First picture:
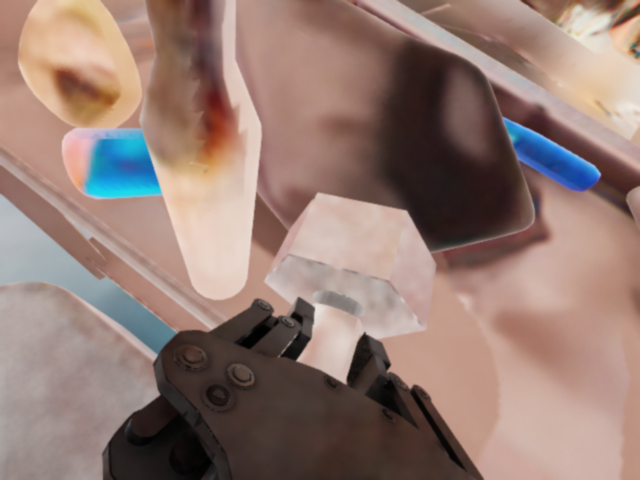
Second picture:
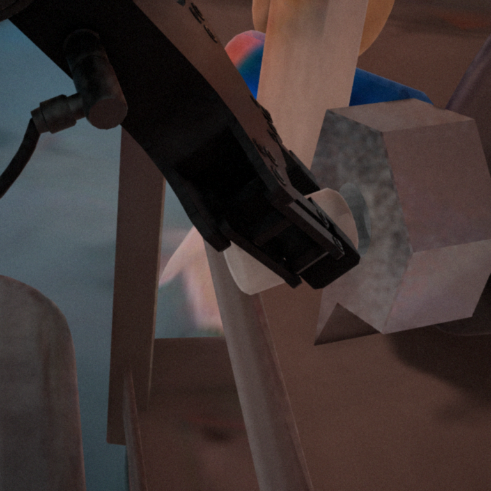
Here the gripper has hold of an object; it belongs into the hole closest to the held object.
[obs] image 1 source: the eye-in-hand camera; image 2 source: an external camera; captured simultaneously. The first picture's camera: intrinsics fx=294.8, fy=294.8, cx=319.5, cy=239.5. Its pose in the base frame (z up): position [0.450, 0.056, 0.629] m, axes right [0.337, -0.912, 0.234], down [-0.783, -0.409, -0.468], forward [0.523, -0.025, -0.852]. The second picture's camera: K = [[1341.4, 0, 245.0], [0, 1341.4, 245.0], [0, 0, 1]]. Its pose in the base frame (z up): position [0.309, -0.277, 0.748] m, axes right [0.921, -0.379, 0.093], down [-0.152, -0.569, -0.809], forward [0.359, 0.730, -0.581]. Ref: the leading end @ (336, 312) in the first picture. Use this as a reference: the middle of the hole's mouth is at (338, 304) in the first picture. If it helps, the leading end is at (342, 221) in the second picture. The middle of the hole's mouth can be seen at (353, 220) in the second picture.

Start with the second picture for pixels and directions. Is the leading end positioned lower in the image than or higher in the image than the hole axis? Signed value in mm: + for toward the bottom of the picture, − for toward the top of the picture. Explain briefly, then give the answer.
Leading end at (342, 221), hole at (353, 220)
Gap along the axis ≈ 4.1 mm
Pushed straight in, it lands at (353, 220)
Its miss has a component of 0.3 px toward the top of the picture
Scale that way ≈ 3.08 px/mm
Offset = 0.3 / 3.08 = 0.1 mm
Answer: -0.1
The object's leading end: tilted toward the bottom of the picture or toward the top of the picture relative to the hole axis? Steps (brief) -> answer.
Leading end at (342, 221)
30 mm back along its center line: (258, 251)
If it were straight, that would be at (257, 235)
The difference has a component of 16.1 px toward the bottom of the picture
At about 3.16 px/mm, that's 16.1 / 3.16 = 5.1 mm
Its tail end leans asin(5.1 / 30) = 10° that way, so its leading end points toward the top of the picture
Answer: Up
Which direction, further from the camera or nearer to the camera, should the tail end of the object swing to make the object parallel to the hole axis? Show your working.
If it were straight, the object would be seen about 65° from end-on
It's seen about 70° from end-on
Its tail end leans 70 - 65 = 5° further from the camera, so its leading end points nearer to the camera
Answer: Nearer
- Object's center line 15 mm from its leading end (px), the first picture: (325, 346)
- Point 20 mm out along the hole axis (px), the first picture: (323, 347)
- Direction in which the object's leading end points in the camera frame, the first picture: [0.34, -0.87, 0.35]
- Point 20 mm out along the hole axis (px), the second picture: (297, 229)
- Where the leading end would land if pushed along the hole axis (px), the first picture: (339, 304)
